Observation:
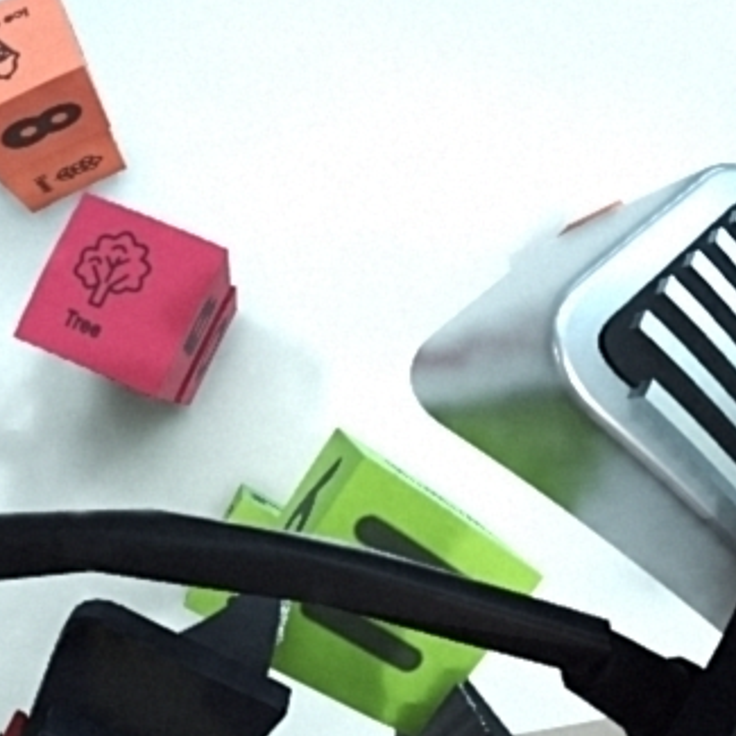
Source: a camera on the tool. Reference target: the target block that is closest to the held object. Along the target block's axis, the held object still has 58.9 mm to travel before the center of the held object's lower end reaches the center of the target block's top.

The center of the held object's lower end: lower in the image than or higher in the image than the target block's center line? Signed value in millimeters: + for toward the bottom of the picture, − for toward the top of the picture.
-27.6

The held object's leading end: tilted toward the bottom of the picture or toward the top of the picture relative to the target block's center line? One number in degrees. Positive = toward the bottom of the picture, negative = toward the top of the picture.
-6

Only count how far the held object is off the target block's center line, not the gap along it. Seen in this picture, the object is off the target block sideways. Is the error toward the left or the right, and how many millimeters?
Toward the right, 24.8 mm

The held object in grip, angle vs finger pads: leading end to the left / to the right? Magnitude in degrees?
Hard to tell from this view: somewhere between 40° left and 38° right. A closer look or another angle would help.

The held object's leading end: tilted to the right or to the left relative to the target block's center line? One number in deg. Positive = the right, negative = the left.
3
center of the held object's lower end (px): (361, 543)
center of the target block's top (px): (267, 582)
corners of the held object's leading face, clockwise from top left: (336, 425), (475, 517), (381, 647), (243, 570)
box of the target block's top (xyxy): [182, 495, 353, 661]
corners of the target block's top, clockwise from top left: (243, 495), (353, 557), (290, 661), (182, 606)
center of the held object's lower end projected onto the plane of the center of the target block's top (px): (331, 510)
